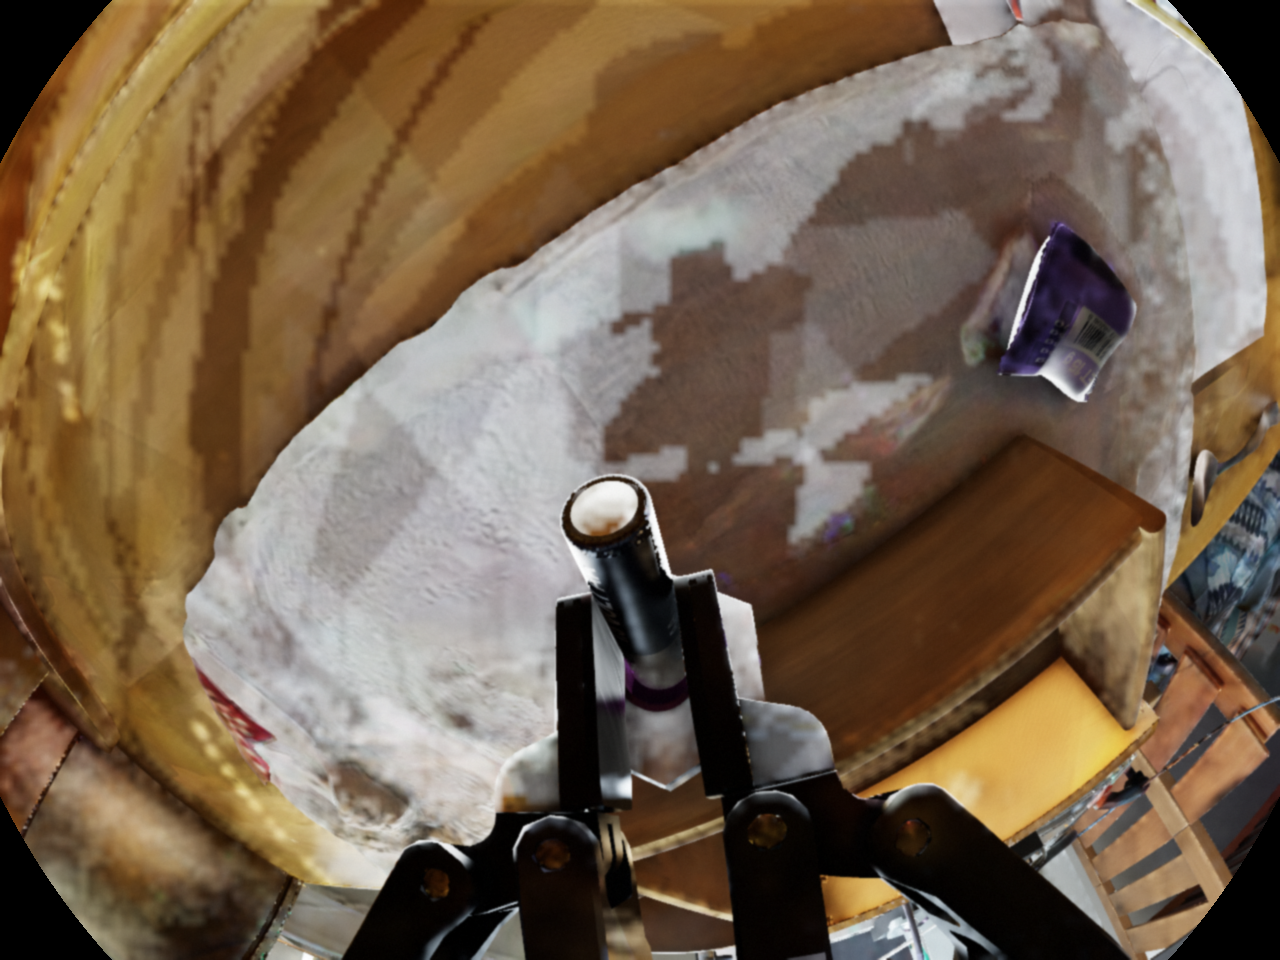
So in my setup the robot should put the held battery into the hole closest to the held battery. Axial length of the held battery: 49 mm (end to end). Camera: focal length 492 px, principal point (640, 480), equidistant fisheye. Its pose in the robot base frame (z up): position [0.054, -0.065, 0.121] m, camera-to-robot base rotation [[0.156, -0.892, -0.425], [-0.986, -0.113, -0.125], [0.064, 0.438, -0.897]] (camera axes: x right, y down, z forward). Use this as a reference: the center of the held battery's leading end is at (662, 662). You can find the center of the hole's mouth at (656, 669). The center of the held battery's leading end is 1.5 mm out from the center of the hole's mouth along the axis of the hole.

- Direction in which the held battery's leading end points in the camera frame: [0.17, 0.72, 0.68]
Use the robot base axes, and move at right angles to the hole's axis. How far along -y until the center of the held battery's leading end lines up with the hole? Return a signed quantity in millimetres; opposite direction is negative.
-1.2
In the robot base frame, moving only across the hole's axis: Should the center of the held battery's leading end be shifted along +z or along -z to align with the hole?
+z
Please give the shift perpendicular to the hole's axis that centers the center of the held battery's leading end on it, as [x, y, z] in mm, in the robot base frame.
[-0.7, 1.2, 0.8]
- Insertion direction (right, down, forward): [0.09, 0.61, 0.79]
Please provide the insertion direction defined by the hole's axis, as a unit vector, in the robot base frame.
[-0.86, -0.26, -0.43]
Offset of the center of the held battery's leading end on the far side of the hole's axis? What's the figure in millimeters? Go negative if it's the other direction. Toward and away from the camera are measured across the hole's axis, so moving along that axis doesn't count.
0.8
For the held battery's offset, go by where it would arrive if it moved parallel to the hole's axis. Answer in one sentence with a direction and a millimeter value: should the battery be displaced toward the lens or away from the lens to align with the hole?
It should be displaced 0.8 mm toward the lens.
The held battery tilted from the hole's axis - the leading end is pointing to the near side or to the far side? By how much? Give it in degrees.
Near side, 9°
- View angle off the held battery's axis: 26°
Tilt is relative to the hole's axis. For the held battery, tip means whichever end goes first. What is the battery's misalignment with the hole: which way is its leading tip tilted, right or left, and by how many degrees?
Right, 3 degrees
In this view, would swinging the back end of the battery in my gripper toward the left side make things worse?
Yes
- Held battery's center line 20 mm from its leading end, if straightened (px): (656, 631)
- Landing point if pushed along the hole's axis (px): (662, 664)
